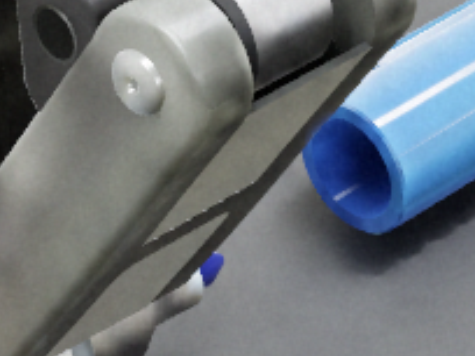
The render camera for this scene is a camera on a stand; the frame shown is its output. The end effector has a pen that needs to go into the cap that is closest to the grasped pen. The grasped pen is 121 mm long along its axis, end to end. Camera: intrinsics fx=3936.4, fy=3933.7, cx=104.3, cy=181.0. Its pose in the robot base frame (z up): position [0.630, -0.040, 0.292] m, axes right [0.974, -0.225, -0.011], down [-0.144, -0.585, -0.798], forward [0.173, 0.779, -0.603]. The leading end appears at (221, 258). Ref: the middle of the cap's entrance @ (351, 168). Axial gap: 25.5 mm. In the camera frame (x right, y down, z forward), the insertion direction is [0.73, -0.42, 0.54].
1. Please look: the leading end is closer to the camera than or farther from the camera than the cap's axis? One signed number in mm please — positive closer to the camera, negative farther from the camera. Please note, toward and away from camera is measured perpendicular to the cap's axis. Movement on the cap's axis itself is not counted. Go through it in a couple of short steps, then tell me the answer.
Leading end at (221, 258), cap at (351, 168)
Gap along the axis ≈ 25.5 mm
Pushed straight in, it lands at (374, 166)
Its miss has a component of 21.4 px closer to the camera
Scale that way ≈ 4.97 px/mm
Offset = 21.4 / 4.97 = 4.3 mm
Answer: 4.3
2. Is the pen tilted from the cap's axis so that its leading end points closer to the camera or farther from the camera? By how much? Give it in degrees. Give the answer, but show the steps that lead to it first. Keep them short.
If it were straight, the pen would be seen about 56° from end-on
It's seen about 53° from end-on
Its tail end leans 56 - 53 = 3° closer to the camera, so its leading end points farther from the camera
Answer: Farther, 3°
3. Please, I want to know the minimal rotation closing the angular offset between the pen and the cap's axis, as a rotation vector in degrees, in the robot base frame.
[3, -5, 1]
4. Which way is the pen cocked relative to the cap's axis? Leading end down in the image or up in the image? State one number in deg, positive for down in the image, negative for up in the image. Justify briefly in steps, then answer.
Leading end at (221, 258)
10 mm back along its center line: (158, 288)
If it were straight, that would be at (158, 295)
The difference has a component of 6.9 px up in the image
At about 8.8 px/mm, that's 6.9 / 8.8 = 0.8 mm
Its tail end leans asin(0.8 / 10) = 5° that way, so its leading end points down in the image
Answer: 5
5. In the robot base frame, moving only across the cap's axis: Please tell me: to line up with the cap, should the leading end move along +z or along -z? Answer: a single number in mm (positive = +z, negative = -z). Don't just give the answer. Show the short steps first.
Move down in the image ≈ -1.2 mm, along [0.37, -0.64, -0.67]
Move farther from the camera ≈ 4.3 mm, along [-0.34, 0.58, -0.74]
z: -1.2 × -0.67 + 4.3 × -0.74 = -2.4 mm
Answer: -2.4
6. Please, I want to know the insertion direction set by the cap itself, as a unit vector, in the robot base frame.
[0.86, 0.50, 0.00]
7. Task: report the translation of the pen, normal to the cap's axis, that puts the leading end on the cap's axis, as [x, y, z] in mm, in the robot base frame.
[-1.9, 3.3, -2.4]
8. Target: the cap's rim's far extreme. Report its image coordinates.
(323, 185)
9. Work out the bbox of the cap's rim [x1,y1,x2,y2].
[312, 118, 390, 218]
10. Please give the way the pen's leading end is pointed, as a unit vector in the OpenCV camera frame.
[0.74, -0.33, 0.59]
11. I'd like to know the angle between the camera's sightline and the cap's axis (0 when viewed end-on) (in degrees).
54°
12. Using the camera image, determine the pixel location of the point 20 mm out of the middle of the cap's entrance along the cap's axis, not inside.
(231, 239)
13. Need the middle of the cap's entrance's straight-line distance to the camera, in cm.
47.1 cm
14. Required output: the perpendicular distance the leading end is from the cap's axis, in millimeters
4.5 mm
